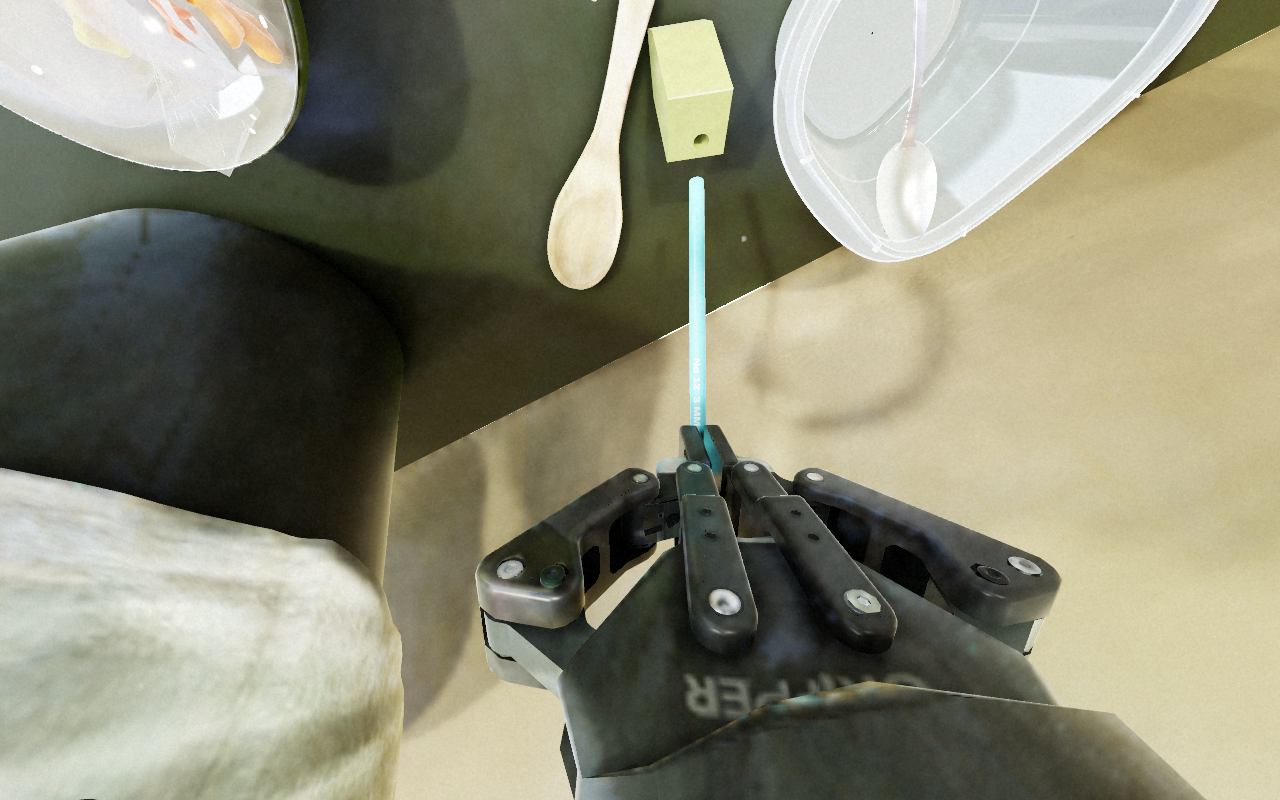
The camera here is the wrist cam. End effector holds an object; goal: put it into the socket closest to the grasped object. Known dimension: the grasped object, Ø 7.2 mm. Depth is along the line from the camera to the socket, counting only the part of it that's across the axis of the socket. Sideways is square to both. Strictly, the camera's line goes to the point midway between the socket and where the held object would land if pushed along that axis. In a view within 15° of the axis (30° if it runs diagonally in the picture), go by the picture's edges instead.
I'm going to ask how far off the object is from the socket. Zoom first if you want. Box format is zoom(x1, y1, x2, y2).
zoom(630, 120, 780, 270)
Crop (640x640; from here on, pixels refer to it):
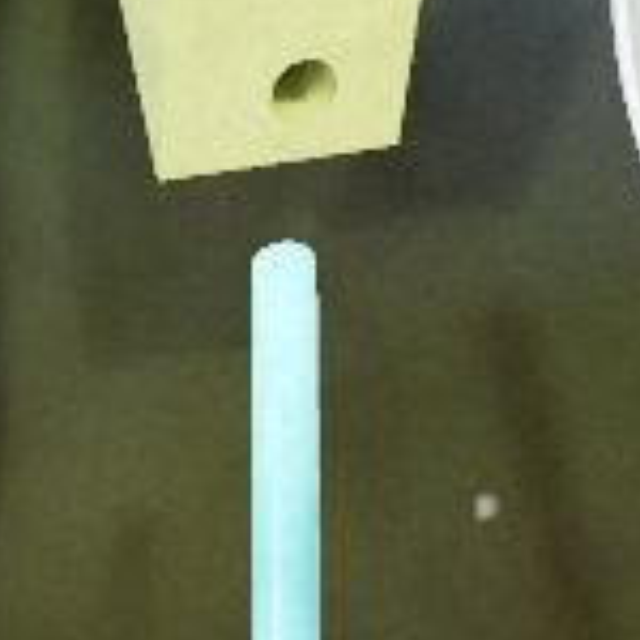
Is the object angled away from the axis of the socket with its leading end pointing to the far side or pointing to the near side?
Near side
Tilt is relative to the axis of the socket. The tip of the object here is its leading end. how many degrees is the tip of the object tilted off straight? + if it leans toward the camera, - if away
+10°
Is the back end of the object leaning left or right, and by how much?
Left, 12°
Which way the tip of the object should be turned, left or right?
It should be turned to the left.
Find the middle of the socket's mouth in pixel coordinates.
(303, 92)
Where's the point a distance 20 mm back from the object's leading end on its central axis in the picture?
(284, 425)
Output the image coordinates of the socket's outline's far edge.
(310, 121)
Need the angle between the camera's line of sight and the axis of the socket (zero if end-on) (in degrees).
39
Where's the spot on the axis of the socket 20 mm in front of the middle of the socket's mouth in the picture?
(335, 217)
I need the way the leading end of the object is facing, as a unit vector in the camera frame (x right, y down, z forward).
[0.01, -0.99, 0.11]
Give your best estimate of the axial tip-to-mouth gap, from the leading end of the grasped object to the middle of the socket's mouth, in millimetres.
24.2
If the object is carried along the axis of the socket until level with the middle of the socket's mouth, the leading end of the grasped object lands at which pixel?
(247, 105)
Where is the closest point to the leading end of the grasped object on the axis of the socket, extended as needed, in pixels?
(342, 245)
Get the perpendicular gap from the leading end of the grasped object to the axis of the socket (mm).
6.7
